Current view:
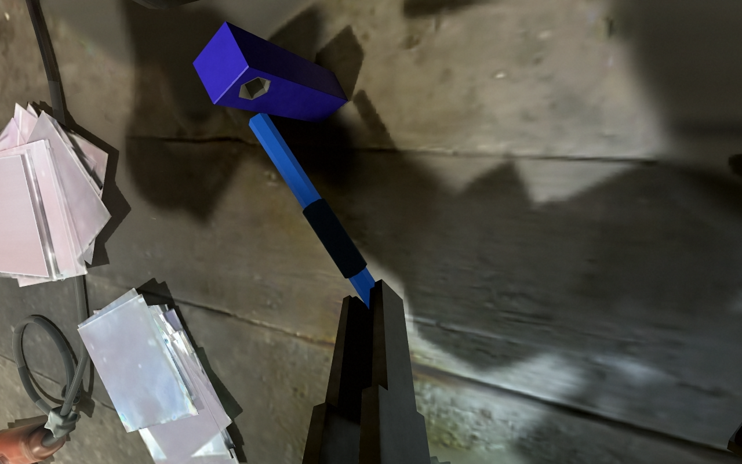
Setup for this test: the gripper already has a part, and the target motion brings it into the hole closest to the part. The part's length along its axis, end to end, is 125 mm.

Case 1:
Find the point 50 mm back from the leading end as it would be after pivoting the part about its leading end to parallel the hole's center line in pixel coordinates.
(309, 220)
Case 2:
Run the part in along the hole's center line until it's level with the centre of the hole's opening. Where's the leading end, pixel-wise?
(243, 91)
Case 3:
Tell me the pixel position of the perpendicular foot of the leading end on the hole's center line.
(269, 116)
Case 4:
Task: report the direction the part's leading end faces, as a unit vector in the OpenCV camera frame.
[-0.54, -0.84, -0.04]
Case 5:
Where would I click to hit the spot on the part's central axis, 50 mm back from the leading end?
(319, 215)
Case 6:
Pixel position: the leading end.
(257, 119)
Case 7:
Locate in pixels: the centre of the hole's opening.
(254, 88)
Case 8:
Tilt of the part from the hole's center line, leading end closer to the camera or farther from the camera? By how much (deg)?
Closer, 1.5 degrees
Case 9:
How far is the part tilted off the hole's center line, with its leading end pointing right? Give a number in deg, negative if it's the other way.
-5.7
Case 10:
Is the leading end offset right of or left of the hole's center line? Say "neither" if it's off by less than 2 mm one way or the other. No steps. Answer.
Left
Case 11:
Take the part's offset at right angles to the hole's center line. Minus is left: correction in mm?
4.9 mm
